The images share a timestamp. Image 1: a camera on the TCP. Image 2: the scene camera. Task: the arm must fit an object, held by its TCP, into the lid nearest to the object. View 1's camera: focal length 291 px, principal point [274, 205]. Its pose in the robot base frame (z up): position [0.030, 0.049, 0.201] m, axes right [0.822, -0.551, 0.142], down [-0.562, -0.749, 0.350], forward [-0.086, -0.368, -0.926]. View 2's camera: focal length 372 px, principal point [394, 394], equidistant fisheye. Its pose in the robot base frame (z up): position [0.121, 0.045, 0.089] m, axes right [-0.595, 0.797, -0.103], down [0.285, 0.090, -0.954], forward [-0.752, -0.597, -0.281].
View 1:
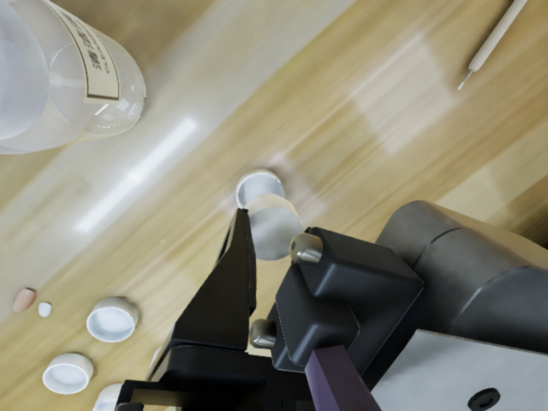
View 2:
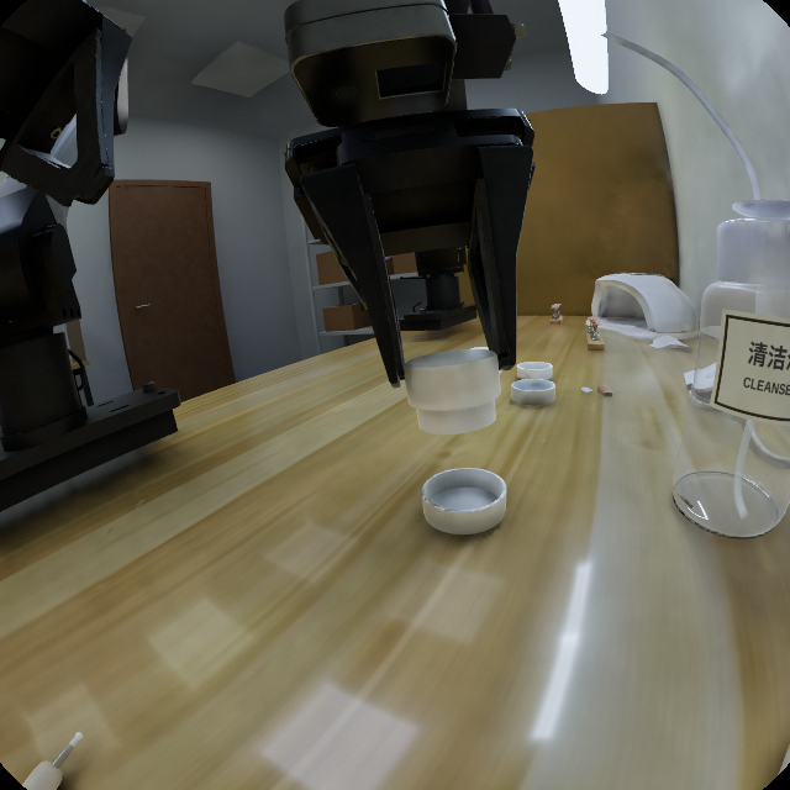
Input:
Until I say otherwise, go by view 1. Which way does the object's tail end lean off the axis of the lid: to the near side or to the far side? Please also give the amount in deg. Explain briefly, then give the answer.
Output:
If it were straight, the object would be seen about 23° from end-on
It's seen about 28° from end-on
Its tail end leans 28 - 23 = 5° to the far side, so its leading end points to the near side
Final answer: Far side, 5 deg
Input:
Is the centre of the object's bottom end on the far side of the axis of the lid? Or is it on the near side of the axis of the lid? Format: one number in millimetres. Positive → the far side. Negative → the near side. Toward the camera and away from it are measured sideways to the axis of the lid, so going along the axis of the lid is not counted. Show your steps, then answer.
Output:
View 1: leading end at [266, 215], lid at [260, 196]
View 2: leading end at [457, 420], lid at [464, 487]
Let g be the gap along the axis, d the offset away from view 1's camera, and s the offset to the right in view 1
s ≈ -0.2 mm
In view 1 it looks 11.8 mm out along the axis: 0.34 g + 0.94 d = 11.8
In view 2 it looks 24.7 mm out along the axis: 0.85 g + 0.38 d - 0.36 s = 24.7
Solving: g = 27.9 mm, d = 2.5 mm
Final answer: +2.5
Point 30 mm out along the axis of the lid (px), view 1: [265, 212]
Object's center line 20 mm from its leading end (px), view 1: [271, 231]
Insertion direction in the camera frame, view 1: [-0.14, -0.35, 0.93]
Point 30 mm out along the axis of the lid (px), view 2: [461, 416]
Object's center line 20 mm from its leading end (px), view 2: [451, 367]
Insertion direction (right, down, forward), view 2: [0.10, 0.95, 0.28]
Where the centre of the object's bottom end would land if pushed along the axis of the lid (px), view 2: [459, 484]
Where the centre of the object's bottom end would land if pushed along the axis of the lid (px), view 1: [261, 200]
